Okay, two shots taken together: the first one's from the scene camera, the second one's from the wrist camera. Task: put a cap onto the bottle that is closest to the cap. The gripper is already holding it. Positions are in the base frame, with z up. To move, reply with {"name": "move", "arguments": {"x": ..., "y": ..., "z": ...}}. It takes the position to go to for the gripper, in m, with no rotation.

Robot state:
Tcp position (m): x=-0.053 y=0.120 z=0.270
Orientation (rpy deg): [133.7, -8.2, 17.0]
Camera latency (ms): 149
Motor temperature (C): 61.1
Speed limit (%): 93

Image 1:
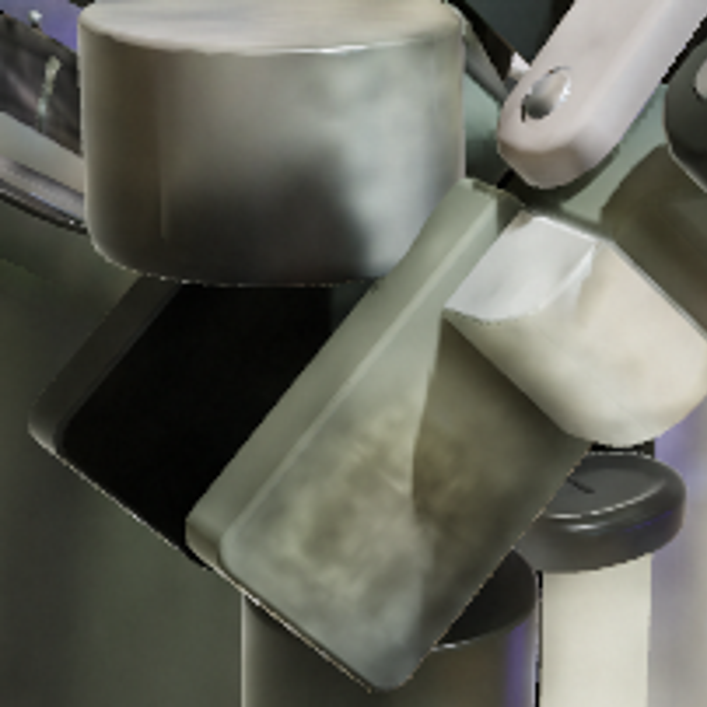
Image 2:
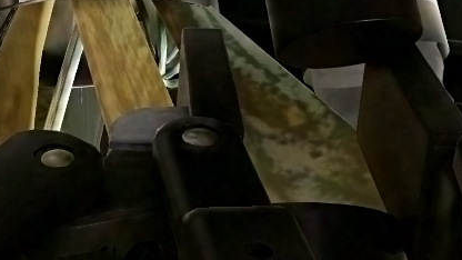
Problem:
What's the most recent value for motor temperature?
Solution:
61.1 C

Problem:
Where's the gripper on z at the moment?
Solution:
0.270 m

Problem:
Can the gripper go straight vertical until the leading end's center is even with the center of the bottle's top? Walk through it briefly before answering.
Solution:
Now at x=-0.053 y=0.120 z=0.270
Move by x=0.000 y=0.000 z=-0.027
x: -0.053 + 0.000 = -0.053
y: 0.120 + 0.000 = 0.120
z: 0.270 - 0.027 = 0.243
Final answer: {"name": "move", "arguments": {"x": -0.053, "y": 0.120, "z": 0.243}}
